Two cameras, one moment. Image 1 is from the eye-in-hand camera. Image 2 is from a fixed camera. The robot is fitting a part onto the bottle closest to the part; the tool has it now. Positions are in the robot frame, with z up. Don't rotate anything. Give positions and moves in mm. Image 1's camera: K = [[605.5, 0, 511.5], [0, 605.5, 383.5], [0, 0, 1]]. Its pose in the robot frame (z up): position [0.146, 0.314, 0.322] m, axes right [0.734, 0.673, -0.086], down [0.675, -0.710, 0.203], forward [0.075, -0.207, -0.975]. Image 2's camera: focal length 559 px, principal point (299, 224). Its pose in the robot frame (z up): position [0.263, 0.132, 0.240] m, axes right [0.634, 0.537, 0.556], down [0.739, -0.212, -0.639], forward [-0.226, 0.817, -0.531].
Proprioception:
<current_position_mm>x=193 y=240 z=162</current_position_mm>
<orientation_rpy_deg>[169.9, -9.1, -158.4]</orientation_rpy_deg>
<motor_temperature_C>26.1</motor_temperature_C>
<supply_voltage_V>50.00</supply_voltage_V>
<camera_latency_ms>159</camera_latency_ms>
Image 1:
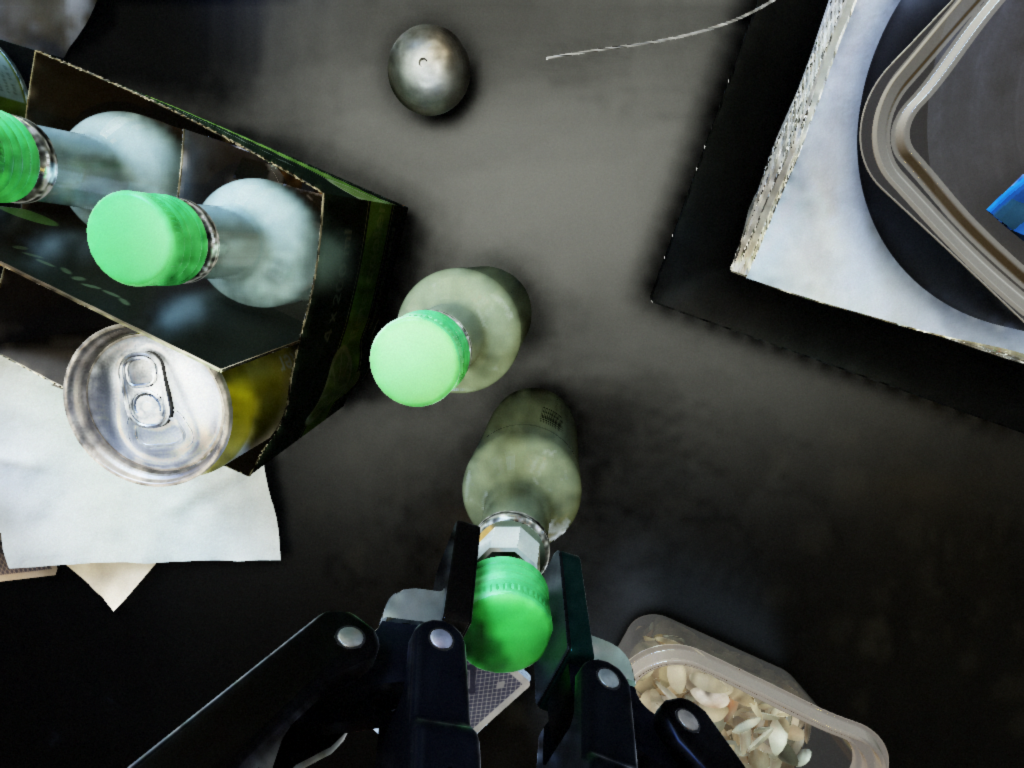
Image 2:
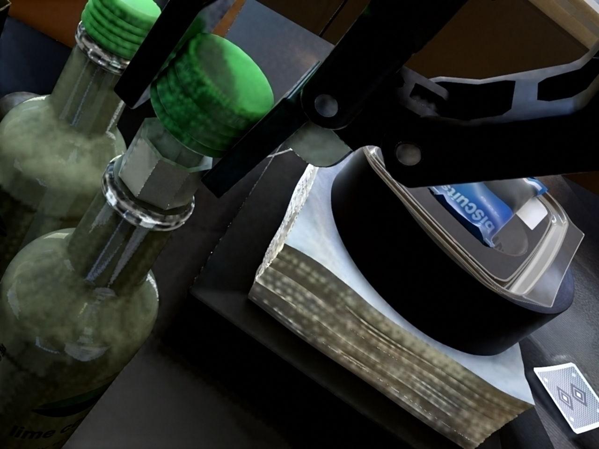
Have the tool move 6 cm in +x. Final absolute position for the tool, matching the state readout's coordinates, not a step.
x=253 y=240 z=162
